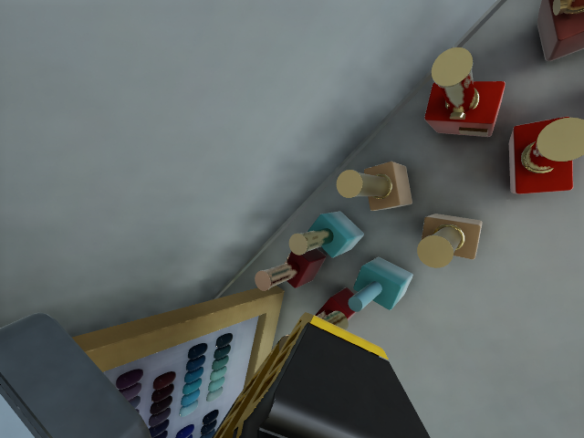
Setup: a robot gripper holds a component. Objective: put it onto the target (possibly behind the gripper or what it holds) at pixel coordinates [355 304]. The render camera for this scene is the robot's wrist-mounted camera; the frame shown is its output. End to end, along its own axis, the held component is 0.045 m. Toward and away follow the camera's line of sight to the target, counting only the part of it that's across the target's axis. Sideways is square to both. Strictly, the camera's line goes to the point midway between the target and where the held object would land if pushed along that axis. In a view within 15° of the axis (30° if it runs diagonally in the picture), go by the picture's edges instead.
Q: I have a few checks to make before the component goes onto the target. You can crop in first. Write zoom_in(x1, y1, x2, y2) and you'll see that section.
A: zoom_in(300, 260, 400, 360)
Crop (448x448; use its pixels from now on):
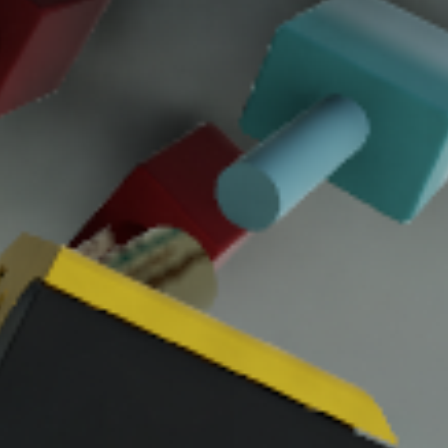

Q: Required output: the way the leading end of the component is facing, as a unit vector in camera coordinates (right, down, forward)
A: [0.62, -0.02, 0.79]

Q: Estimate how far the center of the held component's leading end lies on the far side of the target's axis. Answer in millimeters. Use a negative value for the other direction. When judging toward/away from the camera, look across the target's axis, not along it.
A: 8

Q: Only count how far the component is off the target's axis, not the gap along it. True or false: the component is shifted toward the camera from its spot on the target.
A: False

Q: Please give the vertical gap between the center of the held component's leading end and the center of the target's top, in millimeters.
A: 13 mm

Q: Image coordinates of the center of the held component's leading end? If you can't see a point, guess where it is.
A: (173, 275)

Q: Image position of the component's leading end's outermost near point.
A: (204, 249)

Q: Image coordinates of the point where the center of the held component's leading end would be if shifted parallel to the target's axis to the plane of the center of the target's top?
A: (215, 240)

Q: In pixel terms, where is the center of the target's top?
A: (247, 197)

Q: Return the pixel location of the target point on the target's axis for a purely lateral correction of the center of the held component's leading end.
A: (206, 230)
